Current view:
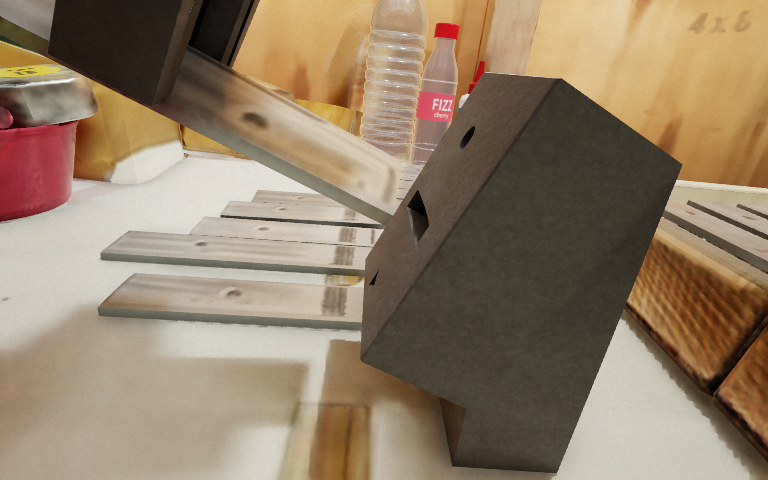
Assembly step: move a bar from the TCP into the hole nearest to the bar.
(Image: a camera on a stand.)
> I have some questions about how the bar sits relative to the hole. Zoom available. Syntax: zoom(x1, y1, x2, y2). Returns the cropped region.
zoom(150, 0, 460, 310)
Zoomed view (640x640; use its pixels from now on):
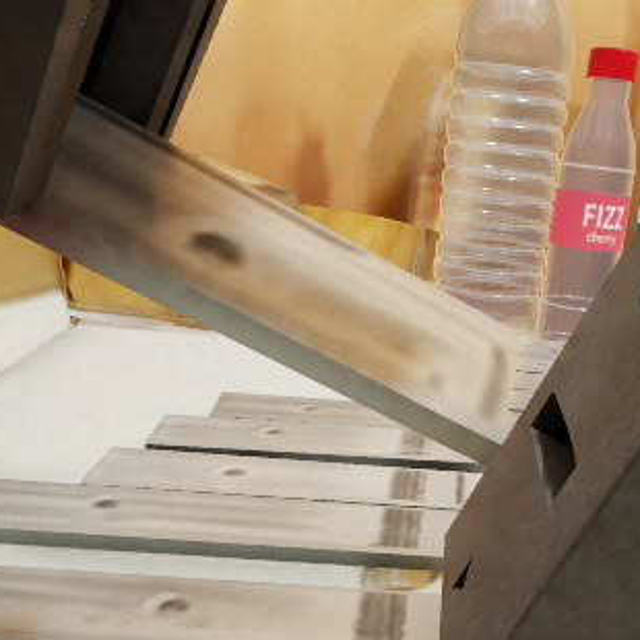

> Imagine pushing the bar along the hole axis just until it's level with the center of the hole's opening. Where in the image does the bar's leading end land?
(555, 422)

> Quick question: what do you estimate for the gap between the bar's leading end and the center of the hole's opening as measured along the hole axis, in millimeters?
9.6

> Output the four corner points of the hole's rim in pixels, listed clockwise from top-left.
(554, 388), (579, 462), (547, 508), (530, 426)

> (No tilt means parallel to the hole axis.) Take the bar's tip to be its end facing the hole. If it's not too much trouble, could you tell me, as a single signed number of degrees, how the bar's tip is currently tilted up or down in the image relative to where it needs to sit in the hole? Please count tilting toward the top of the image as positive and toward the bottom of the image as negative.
+2°

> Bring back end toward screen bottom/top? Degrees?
Toward screen top, 2°

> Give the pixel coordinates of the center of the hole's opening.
(551, 441)

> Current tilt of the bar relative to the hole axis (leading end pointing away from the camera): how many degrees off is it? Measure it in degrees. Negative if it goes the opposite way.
1

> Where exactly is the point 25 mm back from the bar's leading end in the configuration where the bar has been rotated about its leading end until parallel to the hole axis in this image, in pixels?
(368, 315)

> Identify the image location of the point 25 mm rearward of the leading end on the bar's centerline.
(365, 320)

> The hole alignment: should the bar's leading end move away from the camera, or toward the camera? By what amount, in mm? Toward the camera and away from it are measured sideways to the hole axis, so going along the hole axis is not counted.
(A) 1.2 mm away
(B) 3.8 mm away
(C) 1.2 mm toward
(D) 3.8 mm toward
D

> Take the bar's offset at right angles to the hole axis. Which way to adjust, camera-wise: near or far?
Near.

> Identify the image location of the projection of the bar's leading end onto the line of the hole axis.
(500, 413)

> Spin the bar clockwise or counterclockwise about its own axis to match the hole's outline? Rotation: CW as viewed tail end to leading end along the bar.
Counterclockwise

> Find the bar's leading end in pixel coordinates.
(505, 393)

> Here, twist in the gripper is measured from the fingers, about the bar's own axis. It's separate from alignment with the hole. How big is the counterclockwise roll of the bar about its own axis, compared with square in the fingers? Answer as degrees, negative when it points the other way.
-17
